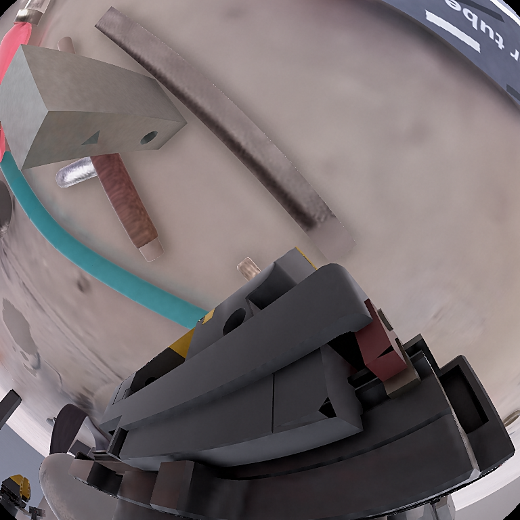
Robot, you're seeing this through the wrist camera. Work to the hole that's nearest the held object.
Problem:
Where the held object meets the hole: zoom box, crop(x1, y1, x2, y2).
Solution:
crop(110, 100, 310, 300)
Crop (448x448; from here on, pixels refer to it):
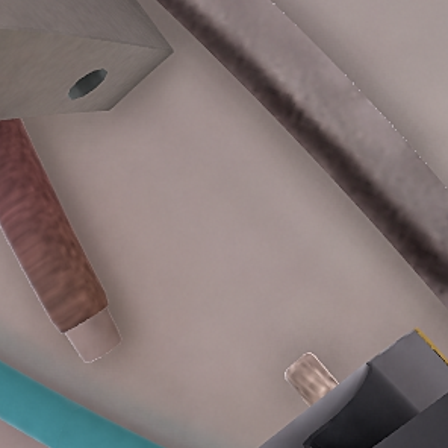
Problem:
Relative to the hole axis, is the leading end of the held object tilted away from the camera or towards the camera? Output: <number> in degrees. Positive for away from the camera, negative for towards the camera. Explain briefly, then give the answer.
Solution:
If it were straight, the held object would be seen about 104° from end-on
It's seen about 90° from end-on
Its rear end leans 104 - 90 = 14° towards the camera, so its leading end points away from the camera
Final answer: 14
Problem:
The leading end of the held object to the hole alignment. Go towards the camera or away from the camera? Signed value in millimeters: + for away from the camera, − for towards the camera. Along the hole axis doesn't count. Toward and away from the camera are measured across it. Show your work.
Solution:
Leading end at (295, 361), hole at (87, 84)
Gap along the axis ≈ 73.0 mm
Pushed straight in, it lands at (96, 82)
Its miss has a component of 3.3 px away from the camera
Scale that way ≈ 1.73 px/mm
Offset = 3.3 / 1.73 = 1.9 mm
Final answer: -1.9
